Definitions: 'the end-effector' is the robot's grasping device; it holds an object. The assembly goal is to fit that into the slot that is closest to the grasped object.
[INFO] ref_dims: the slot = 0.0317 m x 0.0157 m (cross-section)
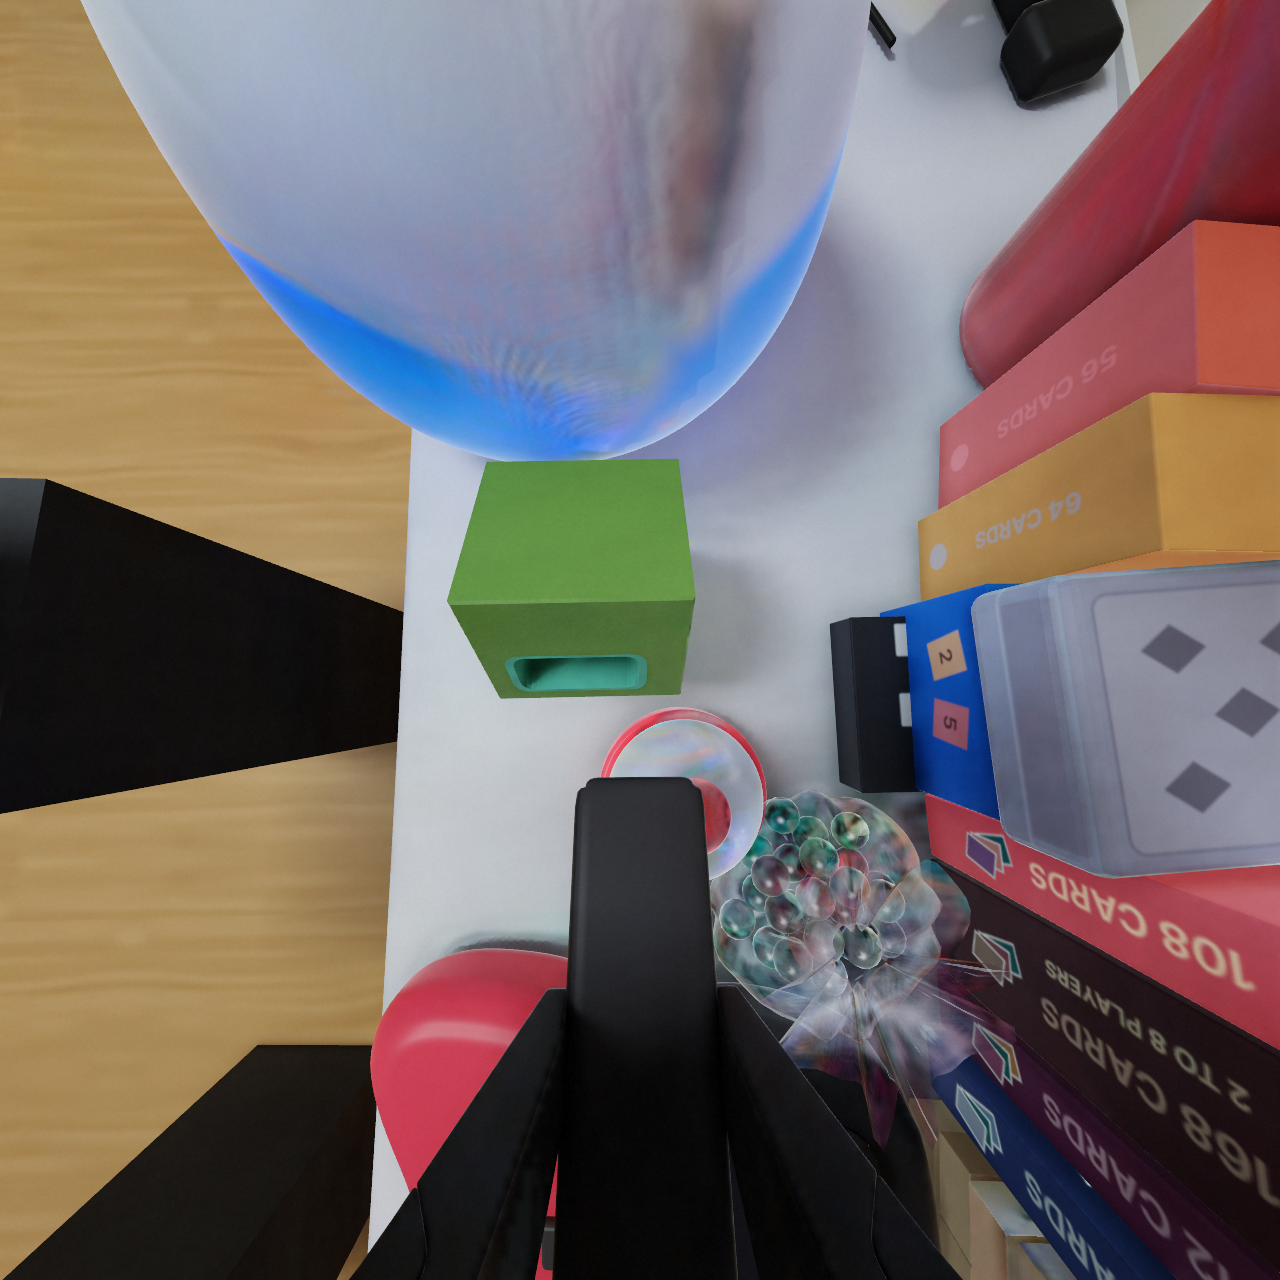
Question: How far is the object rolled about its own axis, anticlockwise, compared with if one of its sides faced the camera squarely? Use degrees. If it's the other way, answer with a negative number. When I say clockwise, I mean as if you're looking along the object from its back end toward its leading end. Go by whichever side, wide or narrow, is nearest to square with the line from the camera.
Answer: -1
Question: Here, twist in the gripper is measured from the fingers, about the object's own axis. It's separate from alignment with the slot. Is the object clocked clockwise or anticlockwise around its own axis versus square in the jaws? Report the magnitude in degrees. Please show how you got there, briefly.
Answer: Across its leading end, its midline runs from (587, 779) to (690, 778)
Square in the fingers, that would run from (587, 779) to (690, 778)
So it's rolled about 0°
So: 0°
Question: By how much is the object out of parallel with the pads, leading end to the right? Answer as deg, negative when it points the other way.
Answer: 0
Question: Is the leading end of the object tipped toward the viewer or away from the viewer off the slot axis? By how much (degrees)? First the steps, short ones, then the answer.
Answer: If it were straight, the object would be seen about 72° from end-on
It's seen about 81° from end-on
Its back end leans 81 - 72 = 9° away from the viewer, so its leading end points toward the viewer
So: 9° toward
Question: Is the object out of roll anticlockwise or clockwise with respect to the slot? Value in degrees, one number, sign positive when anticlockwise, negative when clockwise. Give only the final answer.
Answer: -1
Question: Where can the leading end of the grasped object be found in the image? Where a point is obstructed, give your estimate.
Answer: (639, 779)
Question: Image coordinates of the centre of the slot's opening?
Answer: (578, 674)
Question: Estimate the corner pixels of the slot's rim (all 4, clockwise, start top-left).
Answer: (510, 659), (638, 656), (639, 687), (523, 689)
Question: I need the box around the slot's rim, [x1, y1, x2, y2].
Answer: [510, 656, 639, 689]
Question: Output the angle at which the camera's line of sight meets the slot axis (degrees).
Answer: 59
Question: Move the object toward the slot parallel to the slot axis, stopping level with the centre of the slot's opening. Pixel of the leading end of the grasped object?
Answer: (636, 674)
